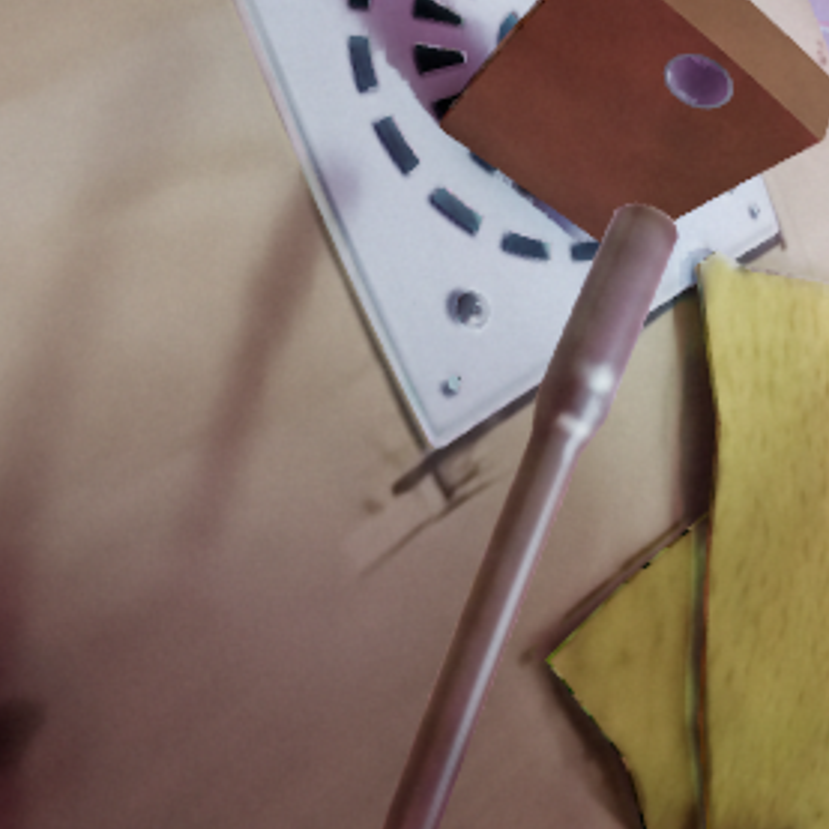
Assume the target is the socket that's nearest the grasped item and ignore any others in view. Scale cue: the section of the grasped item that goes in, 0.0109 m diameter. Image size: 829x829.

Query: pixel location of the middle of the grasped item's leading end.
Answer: (648, 220)
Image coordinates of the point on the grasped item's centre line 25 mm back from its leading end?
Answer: (591, 356)
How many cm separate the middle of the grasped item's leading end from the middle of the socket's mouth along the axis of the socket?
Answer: 3.5 cm
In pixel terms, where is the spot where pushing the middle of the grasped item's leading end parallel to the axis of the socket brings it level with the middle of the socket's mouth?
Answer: (709, 88)
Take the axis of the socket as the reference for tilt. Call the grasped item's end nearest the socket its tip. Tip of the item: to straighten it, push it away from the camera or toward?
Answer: Away
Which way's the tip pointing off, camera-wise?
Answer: Toward the camera.
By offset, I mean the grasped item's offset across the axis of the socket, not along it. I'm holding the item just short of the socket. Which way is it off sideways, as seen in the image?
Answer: Right.
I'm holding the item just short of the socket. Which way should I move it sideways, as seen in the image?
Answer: Left.
